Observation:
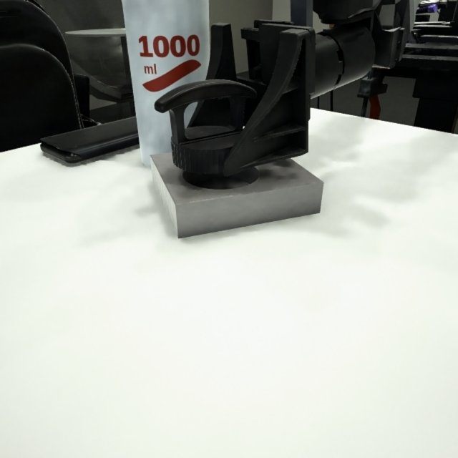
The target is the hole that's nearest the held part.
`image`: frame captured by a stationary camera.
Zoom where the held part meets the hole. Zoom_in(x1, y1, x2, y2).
zoom_in(130, 50, 300, 220)
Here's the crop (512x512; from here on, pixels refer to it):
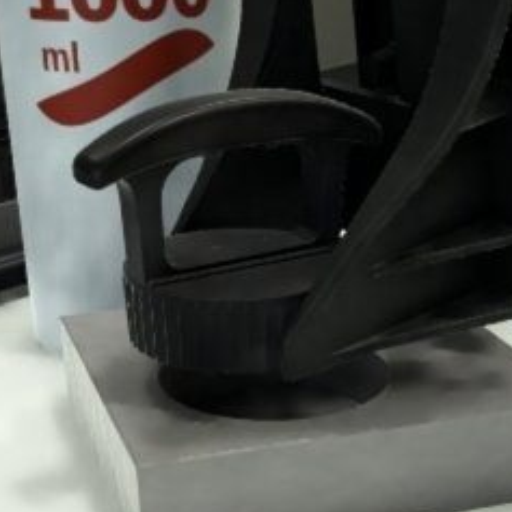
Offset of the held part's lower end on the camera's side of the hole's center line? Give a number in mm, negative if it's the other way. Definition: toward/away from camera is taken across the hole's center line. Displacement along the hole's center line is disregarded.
2
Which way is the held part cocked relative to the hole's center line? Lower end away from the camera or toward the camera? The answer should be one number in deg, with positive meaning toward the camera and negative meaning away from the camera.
-1
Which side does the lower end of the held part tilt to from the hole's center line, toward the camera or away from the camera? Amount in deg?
away, 1°
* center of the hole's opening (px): [274, 372]
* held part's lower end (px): [239, 330]
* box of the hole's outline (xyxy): [157, 331, 390, 420]
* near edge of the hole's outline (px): [277, 420]
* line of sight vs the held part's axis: 69°
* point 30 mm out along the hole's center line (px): [272, 279]
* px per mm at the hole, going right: 3.2
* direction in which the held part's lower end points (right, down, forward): [0.00, 0.86, 0.52]
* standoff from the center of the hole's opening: 15 mm
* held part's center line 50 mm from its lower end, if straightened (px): [234, 164]
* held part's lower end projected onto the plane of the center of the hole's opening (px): [241, 375]
